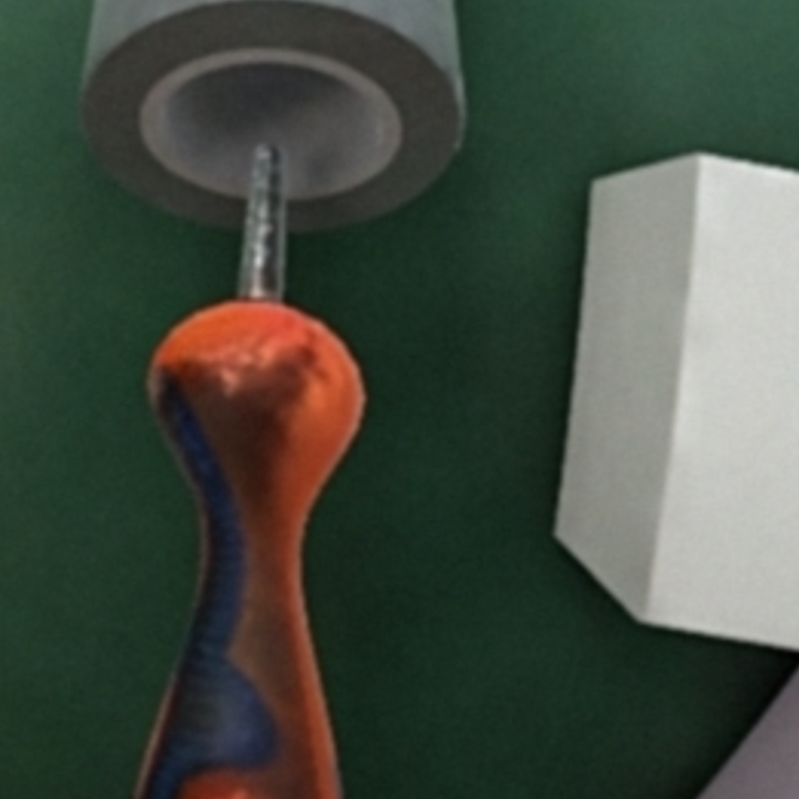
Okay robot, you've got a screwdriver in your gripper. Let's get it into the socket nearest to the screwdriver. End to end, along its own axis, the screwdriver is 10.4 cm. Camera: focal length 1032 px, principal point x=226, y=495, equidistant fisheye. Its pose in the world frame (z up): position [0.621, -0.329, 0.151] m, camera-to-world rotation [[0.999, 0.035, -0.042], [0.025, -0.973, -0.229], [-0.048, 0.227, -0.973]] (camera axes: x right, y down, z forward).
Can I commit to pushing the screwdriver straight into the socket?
Not yet. Swing the screwdriver's tail end 15 degrees nearer to the camera, pivoting on its leading end. Move the screwdriver 3 mm nearer to the camera. Then slide it straight in.
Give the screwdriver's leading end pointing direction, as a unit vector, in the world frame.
[0.02, 0.96, -0.29]
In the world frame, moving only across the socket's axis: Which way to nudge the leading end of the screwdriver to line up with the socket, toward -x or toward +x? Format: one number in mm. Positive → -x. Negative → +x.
0
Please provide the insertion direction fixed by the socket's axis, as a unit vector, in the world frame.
[0.00, 0.85, -0.52]
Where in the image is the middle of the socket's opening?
x=270, y=131
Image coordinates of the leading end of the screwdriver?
x=270, y=149
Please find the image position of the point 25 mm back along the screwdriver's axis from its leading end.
x=258, y=396
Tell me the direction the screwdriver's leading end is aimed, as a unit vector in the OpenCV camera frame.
[0.05, -1.00, 0.06]
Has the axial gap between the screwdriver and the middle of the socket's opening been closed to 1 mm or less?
Yes
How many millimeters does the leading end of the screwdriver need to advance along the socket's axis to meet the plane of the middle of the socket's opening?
0 mm
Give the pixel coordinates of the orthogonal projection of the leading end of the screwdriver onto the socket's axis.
x=270, y=133
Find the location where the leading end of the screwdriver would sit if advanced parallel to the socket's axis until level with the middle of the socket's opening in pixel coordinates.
x=270, y=147
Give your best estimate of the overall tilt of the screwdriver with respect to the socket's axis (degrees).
15
